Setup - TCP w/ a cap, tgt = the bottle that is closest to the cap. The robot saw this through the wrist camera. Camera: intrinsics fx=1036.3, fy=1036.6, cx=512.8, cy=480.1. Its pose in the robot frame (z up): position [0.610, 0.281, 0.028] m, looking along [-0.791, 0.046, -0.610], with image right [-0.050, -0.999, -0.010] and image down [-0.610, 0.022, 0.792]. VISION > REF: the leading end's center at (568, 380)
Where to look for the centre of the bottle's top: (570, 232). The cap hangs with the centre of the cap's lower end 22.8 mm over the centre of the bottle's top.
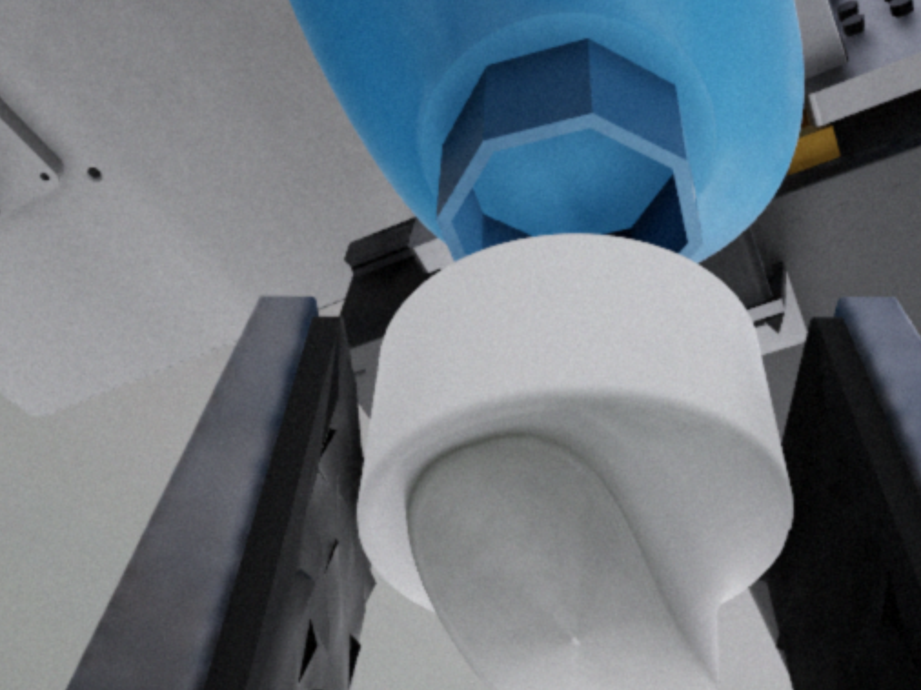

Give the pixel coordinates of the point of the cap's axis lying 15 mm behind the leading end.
(572, 530)

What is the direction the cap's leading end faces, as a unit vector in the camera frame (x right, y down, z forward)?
[0.01, -0.81, 0.59]

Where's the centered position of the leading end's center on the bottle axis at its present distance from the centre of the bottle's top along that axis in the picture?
(577, 403)

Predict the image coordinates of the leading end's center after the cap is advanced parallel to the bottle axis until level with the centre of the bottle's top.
(562, 208)

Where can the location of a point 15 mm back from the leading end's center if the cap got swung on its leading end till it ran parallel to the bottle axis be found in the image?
(572, 527)

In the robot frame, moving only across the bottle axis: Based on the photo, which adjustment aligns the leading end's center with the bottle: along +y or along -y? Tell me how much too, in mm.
1 mm -y

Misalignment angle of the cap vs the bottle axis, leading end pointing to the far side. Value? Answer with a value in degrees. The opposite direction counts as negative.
-2

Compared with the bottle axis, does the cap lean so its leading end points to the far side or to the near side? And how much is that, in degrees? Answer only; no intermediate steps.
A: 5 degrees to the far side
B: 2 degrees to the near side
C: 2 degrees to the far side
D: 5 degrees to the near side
B

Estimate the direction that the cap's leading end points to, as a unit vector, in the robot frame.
[0.03, 0.00, -1.00]

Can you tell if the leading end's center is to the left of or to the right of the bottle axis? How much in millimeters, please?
1 mm left

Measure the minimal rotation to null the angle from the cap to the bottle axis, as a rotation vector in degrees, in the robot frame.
[0, 2, 0]

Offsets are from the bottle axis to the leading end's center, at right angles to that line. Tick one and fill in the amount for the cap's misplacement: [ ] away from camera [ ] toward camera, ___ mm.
Toward camera, 3 mm

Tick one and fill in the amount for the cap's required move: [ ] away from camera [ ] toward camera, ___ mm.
Away from camera, 3 mm

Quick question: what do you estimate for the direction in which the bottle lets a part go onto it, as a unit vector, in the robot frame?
[0.00, 0.00, -1.00]
